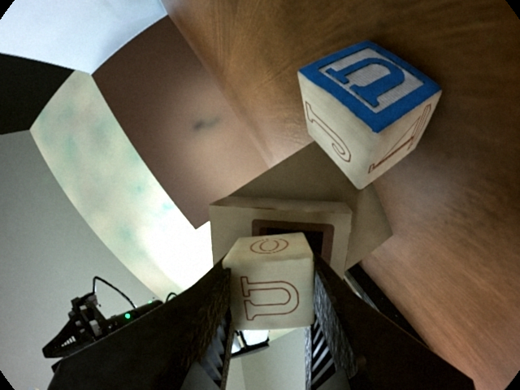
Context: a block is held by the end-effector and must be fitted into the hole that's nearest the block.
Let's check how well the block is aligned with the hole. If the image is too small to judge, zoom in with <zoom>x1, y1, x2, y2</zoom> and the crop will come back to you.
<zoom>180, 180, 340, 340</zoom>
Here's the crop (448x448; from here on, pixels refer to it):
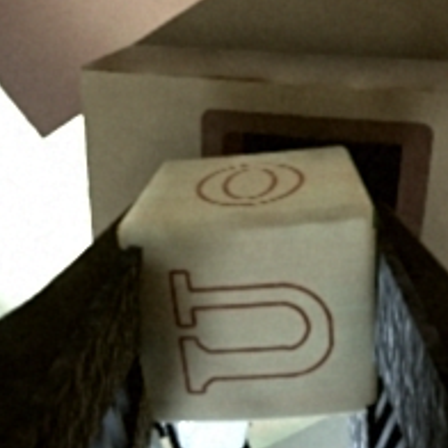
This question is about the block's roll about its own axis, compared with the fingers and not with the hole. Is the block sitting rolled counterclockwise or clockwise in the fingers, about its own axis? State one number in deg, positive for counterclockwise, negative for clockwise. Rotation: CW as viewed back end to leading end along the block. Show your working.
Across its leading end, its midline runs from [172, 245] to [352, 231]
Square in the fingers, that would run from [171, 234] to [352, 242]
So it's rolled about 8° counterclockwise
=> +8
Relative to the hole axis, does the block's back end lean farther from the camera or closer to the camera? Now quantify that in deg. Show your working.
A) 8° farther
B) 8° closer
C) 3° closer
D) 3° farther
If it were straight, the block would be seen about 30° from end-on
It's seen about 22° from end-on
Its back end leans 30 - 22 = 8° closer to the camera, so its leading end points farther from the camera
=> B
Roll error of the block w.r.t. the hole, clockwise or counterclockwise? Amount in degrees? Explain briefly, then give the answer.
Across its leading end, its midline runs from [172, 245] to [352, 231]
Matched to the hole, that would run from [171, 234] to [352, 242]
So it's rolled about 8° counterclockwise
=> 8° counterclockwise
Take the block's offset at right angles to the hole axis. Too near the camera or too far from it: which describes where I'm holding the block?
Too far from it.
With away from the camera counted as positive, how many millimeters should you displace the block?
-2.0 mm
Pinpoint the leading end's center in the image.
[261, 239]
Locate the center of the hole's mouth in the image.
[309, 223]
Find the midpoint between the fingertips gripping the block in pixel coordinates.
[263, 229]
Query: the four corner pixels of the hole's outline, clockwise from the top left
[222, 130], [409, 144], [389, 305], [220, 288]
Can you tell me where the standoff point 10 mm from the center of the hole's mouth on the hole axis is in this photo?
[302, 250]
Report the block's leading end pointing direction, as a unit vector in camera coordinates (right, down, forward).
[0.09, -0.06, 0.99]
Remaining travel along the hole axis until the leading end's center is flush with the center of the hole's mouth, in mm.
7.2 mm
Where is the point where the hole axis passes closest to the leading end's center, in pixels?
[304, 242]
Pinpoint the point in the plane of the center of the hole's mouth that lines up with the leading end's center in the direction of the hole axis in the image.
[269, 221]
